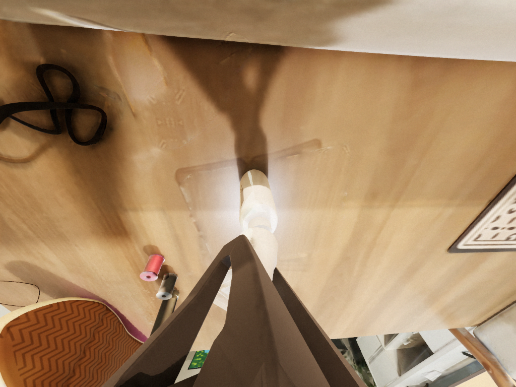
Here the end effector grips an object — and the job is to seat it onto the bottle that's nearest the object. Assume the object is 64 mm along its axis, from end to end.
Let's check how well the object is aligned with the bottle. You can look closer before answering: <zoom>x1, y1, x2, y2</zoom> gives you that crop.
<zoom>210, 180, 310, 280</zoom>
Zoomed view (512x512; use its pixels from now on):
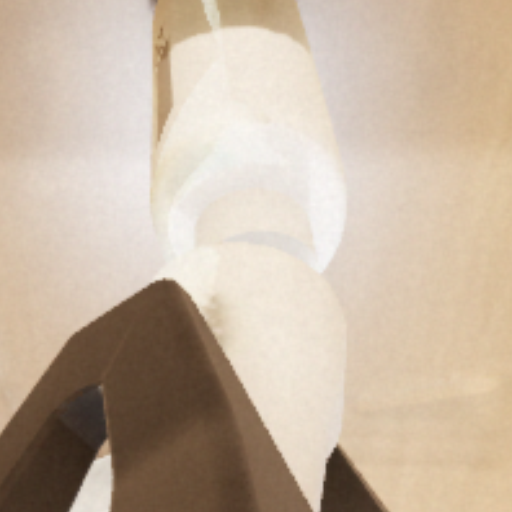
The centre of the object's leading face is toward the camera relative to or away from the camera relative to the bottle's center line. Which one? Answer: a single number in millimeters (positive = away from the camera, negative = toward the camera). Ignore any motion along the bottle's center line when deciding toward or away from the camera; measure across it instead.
-2
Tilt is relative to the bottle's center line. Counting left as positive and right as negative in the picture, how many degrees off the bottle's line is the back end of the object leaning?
10°
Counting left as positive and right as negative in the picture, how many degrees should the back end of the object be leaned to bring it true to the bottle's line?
-10°
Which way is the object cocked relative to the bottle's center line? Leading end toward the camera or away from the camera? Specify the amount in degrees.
Away, 5 degrees
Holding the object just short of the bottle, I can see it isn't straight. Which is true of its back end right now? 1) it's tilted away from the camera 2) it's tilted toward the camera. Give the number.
2
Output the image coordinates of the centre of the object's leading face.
(243, 320)
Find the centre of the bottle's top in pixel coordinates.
(257, 277)
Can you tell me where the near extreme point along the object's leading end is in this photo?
(235, 239)
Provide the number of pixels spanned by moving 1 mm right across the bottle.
7.9
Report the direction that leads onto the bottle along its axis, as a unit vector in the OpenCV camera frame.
[-0.08, -0.54, 0.84]
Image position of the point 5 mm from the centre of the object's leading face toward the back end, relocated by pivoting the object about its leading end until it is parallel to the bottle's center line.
(247, 354)
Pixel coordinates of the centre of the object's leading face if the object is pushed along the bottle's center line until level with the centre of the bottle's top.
(238, 267)
